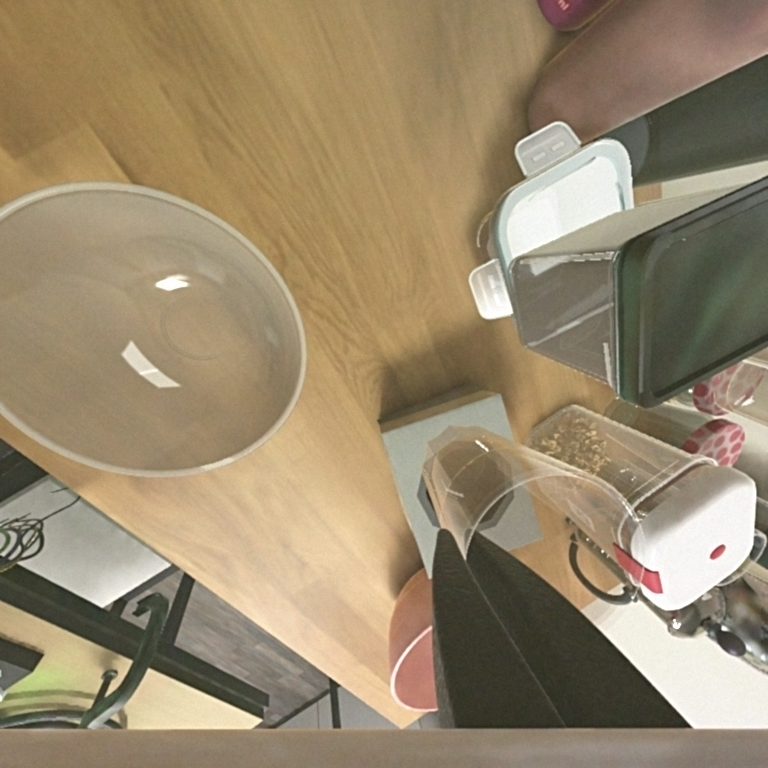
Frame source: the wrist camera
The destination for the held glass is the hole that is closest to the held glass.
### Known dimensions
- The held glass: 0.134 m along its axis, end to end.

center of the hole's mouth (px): (466, 488)
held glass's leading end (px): (459, 461)
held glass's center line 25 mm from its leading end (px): (469, 472)
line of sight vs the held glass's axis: 25.4°
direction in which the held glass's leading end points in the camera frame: [-0.06, -0.07, 1.00]
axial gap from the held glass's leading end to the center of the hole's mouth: 8 mm
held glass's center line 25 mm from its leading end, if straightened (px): (469, 471)
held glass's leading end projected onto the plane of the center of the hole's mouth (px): (457, 458)

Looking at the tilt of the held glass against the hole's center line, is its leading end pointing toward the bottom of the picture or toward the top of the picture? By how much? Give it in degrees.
0.8° up

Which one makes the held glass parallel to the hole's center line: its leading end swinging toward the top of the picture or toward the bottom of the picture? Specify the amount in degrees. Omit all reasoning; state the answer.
0.8° down

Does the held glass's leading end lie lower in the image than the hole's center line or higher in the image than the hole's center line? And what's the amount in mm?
27 mm higher
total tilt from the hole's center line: 0.8°
